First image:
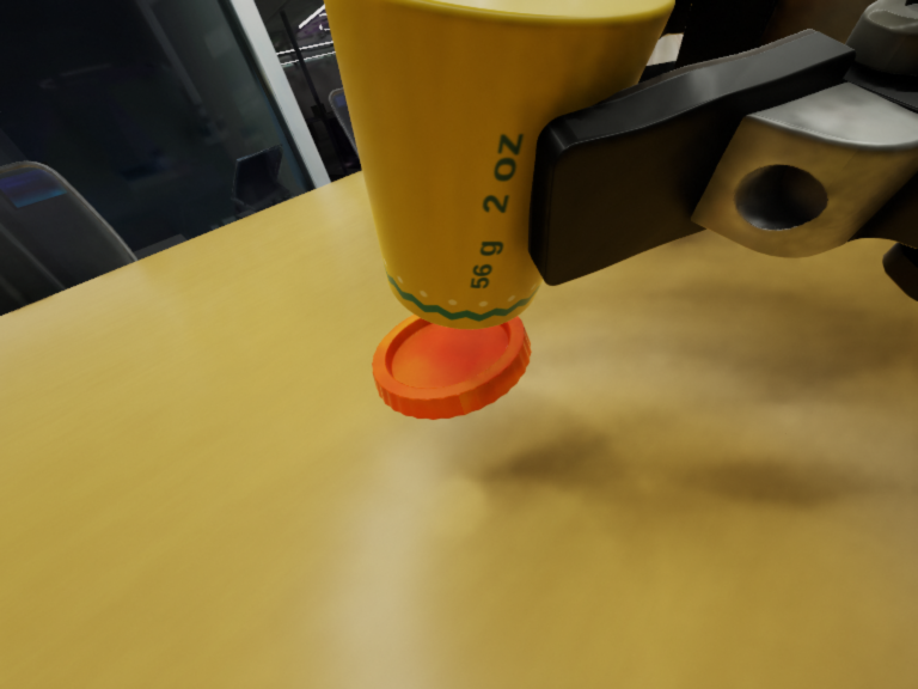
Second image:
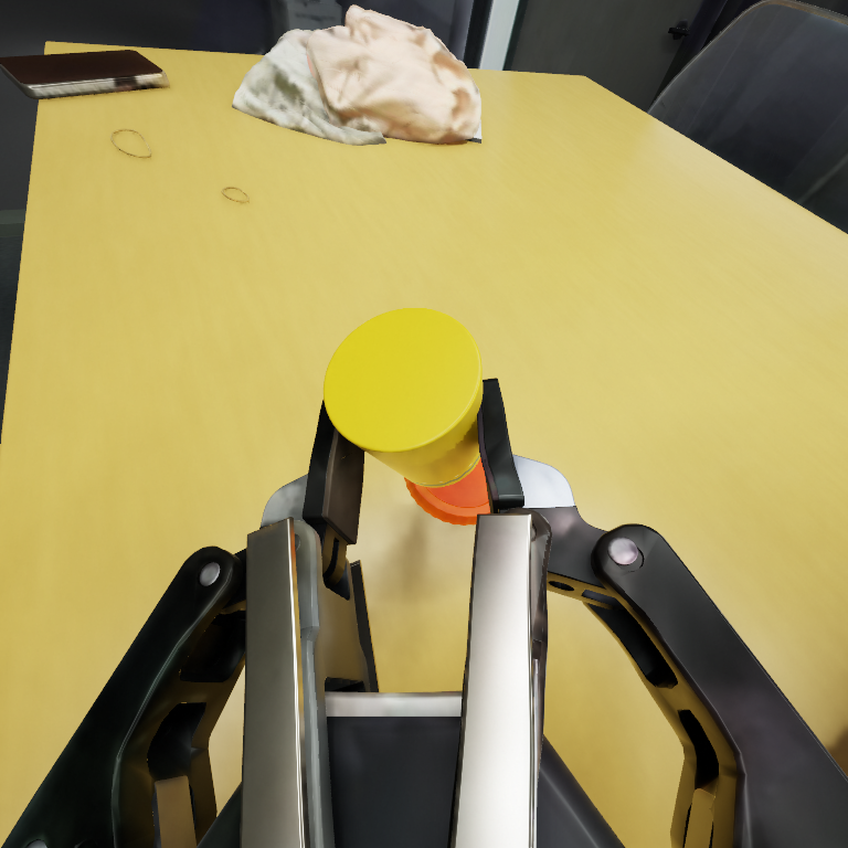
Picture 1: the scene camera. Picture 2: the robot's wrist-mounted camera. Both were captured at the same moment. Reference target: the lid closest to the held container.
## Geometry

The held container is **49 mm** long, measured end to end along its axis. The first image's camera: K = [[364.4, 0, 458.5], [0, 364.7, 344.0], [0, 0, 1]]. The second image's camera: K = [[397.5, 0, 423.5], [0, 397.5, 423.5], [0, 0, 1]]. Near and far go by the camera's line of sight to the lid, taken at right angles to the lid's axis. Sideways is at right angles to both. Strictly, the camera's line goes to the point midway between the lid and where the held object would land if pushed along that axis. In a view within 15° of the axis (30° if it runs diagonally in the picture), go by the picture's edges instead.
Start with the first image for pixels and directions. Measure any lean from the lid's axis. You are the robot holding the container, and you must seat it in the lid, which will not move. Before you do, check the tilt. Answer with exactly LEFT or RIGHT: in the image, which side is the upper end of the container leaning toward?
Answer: RIGHT
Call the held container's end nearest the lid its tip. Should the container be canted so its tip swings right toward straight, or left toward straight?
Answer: Right
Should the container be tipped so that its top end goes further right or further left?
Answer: left
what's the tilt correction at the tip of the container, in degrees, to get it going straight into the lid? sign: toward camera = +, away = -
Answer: +20.5°
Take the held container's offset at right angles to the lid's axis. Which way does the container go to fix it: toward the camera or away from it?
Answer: Away from the camera, 15.2 mm.
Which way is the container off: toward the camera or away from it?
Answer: Toward the camera, 15.2 mm.
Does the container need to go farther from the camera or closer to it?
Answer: Farther from the camera, by 15.2 mm.
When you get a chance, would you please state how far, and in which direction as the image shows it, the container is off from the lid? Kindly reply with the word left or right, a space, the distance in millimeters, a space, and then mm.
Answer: right 9.5 mm
